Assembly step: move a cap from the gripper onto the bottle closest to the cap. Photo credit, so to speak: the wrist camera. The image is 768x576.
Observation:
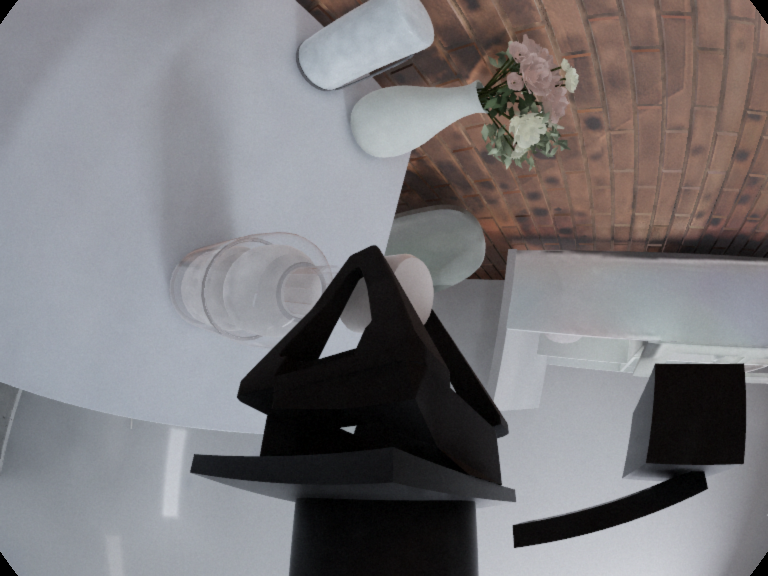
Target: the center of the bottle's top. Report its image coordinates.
[332, 294]

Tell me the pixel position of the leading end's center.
[364, 296]

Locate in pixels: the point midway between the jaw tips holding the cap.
[389, 278]

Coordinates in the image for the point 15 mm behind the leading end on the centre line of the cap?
[388, 295]

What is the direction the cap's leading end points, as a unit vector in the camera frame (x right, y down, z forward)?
[-0.77, 0.03, 0.64]

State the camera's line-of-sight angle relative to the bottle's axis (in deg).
42

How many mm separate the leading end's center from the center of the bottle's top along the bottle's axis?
27.4 mm

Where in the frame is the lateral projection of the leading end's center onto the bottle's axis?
[369, 296]

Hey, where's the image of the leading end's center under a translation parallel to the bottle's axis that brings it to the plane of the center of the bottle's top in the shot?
[327, 293]

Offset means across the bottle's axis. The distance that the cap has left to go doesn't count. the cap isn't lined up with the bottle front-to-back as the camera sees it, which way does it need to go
back, away from the camera

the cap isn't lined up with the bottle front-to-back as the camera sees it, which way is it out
forward, toward the camera

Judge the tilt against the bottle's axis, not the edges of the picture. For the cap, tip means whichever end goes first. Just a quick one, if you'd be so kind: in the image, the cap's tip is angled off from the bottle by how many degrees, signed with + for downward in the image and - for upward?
+3°

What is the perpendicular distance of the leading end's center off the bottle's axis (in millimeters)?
3.7
